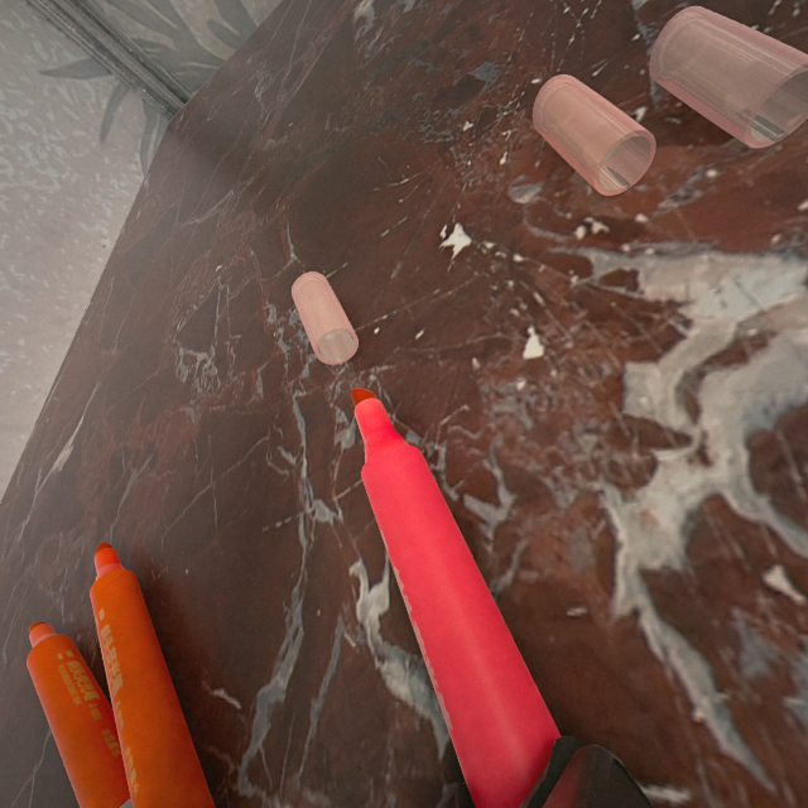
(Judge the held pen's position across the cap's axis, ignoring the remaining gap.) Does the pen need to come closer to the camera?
No.

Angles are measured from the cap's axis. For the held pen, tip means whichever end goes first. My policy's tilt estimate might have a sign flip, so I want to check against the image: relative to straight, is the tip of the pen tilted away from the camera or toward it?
The tip is tilted away from the camera.

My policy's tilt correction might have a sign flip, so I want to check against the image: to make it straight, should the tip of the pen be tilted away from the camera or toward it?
The tip should be tilted toward the camera.

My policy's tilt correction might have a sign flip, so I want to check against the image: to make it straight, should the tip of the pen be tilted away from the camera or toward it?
The tip should be tilted toward the camera.

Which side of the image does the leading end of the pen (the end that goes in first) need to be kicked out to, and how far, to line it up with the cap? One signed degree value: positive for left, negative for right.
2°

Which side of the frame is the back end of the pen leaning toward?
Left

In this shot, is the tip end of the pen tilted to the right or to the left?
It's tilted to the right.
